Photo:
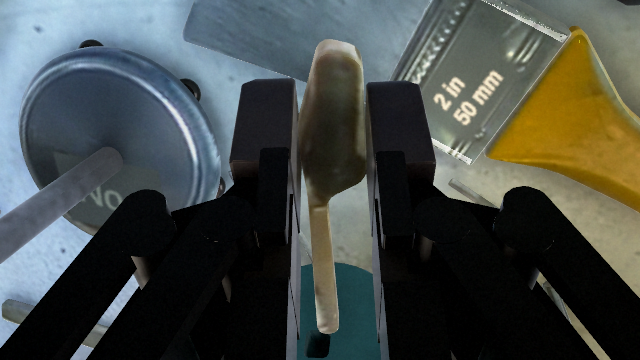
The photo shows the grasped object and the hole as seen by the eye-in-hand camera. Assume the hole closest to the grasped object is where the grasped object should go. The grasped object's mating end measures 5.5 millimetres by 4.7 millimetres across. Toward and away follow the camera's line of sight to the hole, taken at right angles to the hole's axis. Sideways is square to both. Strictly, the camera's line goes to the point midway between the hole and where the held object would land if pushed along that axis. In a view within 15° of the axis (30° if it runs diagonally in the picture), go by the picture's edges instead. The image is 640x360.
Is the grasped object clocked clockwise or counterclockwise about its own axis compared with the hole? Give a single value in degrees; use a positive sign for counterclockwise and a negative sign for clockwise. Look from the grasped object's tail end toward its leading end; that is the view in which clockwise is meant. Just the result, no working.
9
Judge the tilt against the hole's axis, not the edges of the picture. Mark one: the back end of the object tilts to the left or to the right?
right
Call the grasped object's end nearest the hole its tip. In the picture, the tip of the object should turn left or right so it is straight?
right
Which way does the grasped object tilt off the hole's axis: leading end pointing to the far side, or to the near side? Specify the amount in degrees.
8° to the near side
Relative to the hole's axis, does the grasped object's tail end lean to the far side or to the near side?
far side
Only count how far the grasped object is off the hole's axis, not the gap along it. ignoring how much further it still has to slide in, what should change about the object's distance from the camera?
make it farther
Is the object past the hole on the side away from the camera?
No
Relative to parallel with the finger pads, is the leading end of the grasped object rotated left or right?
right
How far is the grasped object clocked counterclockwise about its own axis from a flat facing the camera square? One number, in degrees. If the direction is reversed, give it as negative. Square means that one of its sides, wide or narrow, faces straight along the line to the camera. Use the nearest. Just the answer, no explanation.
-3
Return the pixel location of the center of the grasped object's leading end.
[328, 325]
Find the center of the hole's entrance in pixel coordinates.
[317, 343]
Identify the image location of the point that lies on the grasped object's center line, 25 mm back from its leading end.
[322, 243]
